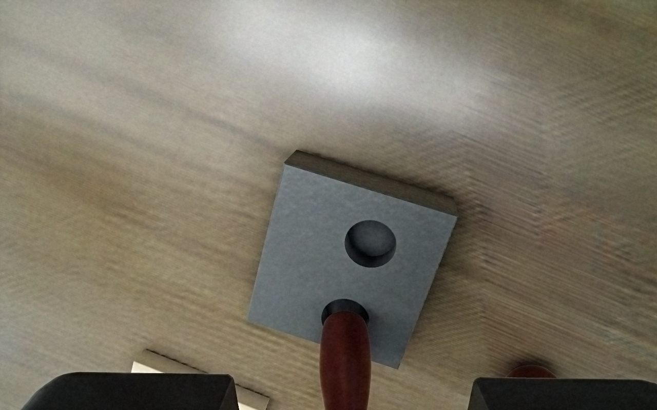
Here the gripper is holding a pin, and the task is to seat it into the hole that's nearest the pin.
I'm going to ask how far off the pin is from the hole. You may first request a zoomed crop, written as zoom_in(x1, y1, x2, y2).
zoom_in(260, 240, 430, 410)
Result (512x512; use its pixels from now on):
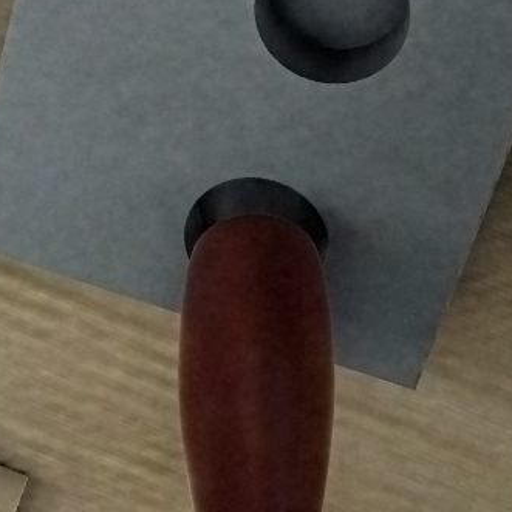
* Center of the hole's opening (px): (256, 241)
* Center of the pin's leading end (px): (255, 256)
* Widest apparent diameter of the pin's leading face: 129 px
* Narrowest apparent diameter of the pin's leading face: 90 px
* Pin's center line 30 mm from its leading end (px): (257, 455)
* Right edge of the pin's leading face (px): (318, 263)
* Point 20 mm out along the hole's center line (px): (235, 332)
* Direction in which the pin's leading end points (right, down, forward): [0.02, -0.55, 0.83]
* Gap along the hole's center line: 4 mm
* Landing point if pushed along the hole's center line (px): (258, 239)
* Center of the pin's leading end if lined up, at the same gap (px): (252, 258)

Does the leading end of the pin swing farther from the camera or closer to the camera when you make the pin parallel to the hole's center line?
Farther

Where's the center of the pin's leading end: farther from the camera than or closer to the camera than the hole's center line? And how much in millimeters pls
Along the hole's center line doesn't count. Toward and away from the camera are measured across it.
Closer, 1 mm

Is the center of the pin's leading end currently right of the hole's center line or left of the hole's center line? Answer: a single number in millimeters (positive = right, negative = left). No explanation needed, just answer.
0
